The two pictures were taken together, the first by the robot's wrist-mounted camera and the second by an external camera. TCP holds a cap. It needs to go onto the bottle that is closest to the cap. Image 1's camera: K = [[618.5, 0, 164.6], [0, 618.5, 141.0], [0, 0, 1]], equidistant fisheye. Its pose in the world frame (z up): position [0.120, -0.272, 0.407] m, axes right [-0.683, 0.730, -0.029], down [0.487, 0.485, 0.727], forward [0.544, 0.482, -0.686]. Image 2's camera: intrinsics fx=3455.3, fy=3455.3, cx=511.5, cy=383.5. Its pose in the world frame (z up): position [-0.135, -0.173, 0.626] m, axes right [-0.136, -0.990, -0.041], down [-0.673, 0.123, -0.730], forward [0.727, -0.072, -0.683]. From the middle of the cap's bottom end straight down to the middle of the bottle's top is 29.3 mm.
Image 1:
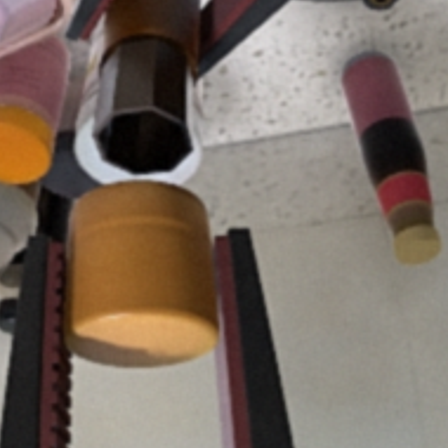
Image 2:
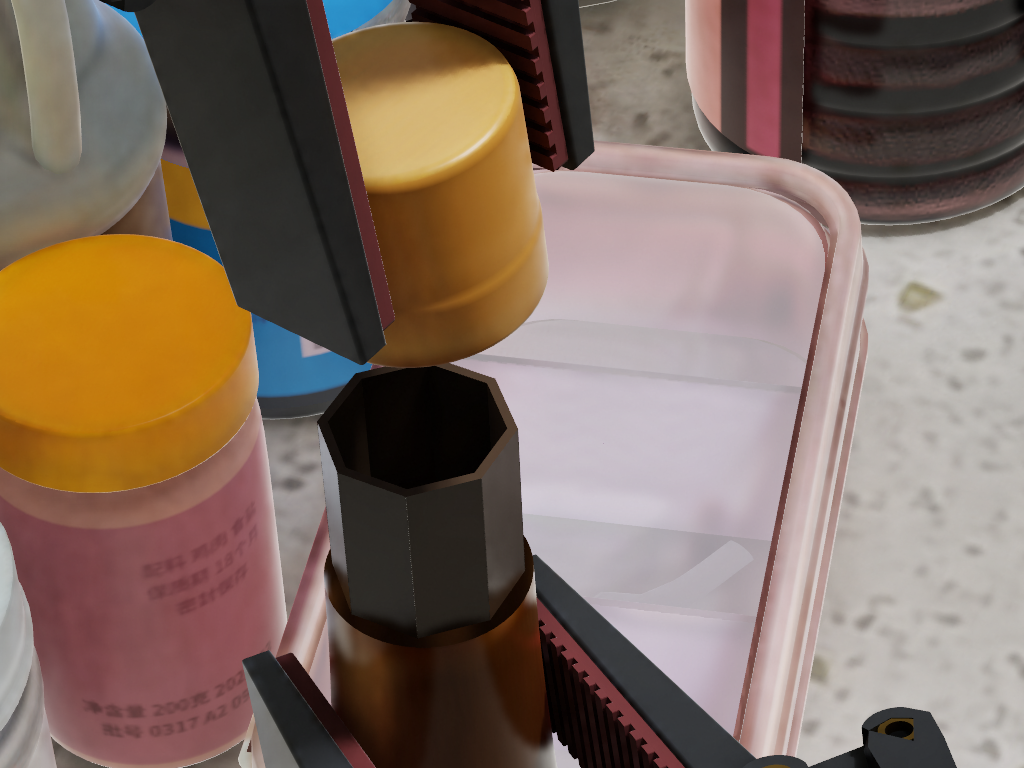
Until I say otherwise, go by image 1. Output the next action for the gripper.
Tilt the cap's tail end 5° left and 4° toward the camera, pivoting on its leading end. Shift the cap 4.9 mm away from the camera. Then push it straight on.
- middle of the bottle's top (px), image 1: (142, 143)
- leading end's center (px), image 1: (138, 218)
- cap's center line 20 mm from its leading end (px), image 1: (140, 294)
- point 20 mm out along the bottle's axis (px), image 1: (138, 200)
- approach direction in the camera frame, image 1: [0.03, -0.73, 0.69]
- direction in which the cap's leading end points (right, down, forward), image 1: [-0.05, -0.77, 0.63]
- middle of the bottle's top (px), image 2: (416, 424)
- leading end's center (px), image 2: (428, 284)
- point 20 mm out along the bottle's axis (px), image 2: (408, 318)
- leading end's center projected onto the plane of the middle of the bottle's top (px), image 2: (440, 441)
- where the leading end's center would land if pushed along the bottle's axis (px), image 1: (144, 130)
